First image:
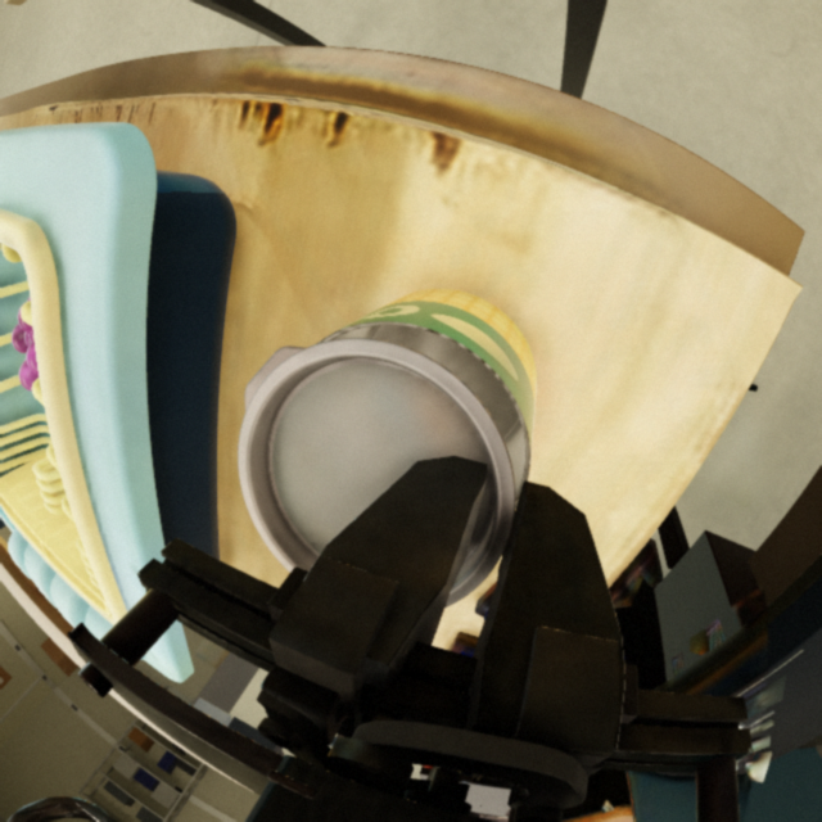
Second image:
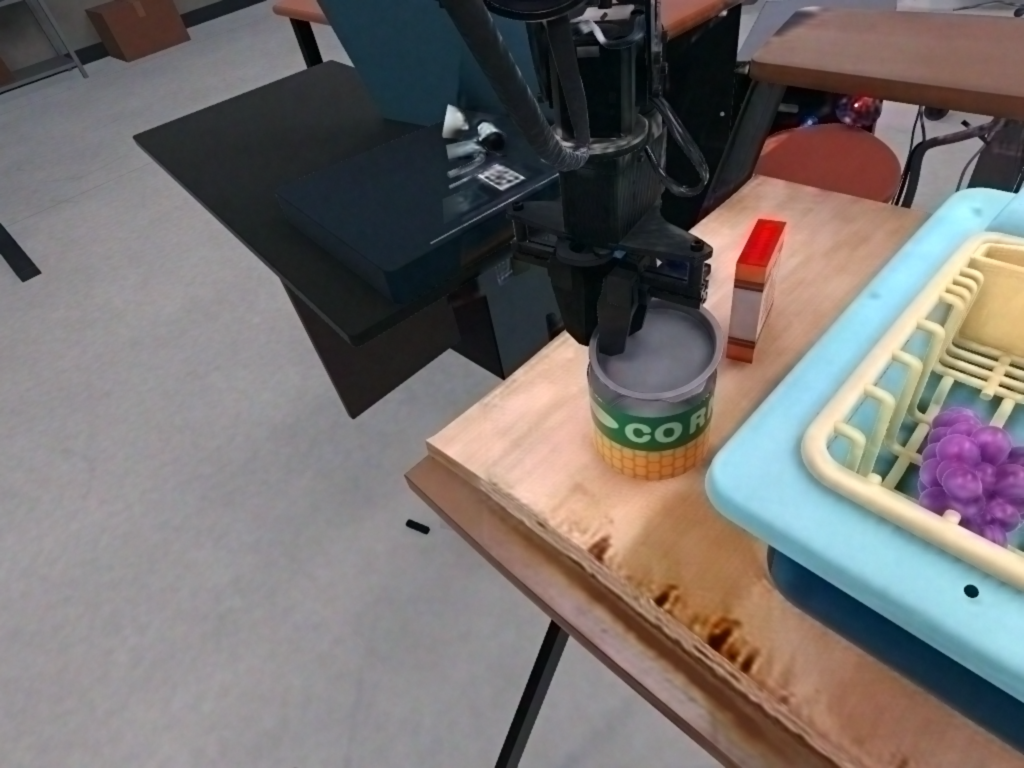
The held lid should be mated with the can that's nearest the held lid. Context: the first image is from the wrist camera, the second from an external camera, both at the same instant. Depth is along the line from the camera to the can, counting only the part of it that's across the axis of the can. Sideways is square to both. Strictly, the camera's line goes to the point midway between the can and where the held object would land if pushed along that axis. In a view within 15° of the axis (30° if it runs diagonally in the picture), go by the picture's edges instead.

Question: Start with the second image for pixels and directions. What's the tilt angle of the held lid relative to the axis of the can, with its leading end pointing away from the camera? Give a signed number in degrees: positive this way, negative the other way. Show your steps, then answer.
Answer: If it were straight, the held lid would be seen about 47° from end-on
It's seen about 37° from end-on
Its tail end leans 47 - 37 = 10° closer to the camera, so its leading end points farther from the camera
Answer: 10

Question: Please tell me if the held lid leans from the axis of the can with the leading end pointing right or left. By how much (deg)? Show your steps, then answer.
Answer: Leading end at [655, 354]
10 mm back along its center line: [653, 341]
If it were straight, that would be at [655, 339]
The difference has a component of 1.3 px left
At about 2.08 px/mm, that's 1.3 / 2.08 = 0.6 mm
Its tail end leans asin(0.6 / 10) = 3° that way, so its leading end points right
Answer: 3° right

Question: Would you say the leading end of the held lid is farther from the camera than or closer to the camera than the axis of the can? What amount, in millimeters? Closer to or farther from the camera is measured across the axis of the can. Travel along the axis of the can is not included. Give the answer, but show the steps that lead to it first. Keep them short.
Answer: The second image: leading end at [655, 354], can at [650, 372]
The first image: leading end at [374, 480], can at [397, 449]
Let g be the gap along the axis, d the offset away from the second image's camera, and s the offset to the right in the second image
s ≈ 2.2 mm
In the second image it looks 9.4 mm out along the axis: 0.72 g + 0.7 d = 9.4
In the first image it looks -0.5 mm across the axis (right is positive): 0.74 d - 0.67 s = -0.5
Solving: g = 11.8 mm, d = 1.3 mm
Answer: 1.3 mm farther

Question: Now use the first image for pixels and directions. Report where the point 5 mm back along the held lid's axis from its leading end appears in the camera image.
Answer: [366, 489]

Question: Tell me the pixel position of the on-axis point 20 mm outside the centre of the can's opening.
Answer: [367, 495]

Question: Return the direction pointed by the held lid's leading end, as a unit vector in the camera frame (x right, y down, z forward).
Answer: [0.29, -0.23, 0.93]

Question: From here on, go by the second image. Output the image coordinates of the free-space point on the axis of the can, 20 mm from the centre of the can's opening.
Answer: [650, 343]

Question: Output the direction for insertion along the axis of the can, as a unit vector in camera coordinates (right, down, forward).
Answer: [0.15, 0.70, 0.69]

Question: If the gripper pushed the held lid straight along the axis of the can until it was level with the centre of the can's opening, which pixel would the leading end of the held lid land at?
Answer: [654, 371]

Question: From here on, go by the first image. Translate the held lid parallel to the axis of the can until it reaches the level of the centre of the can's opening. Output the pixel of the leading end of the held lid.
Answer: [391, 455]
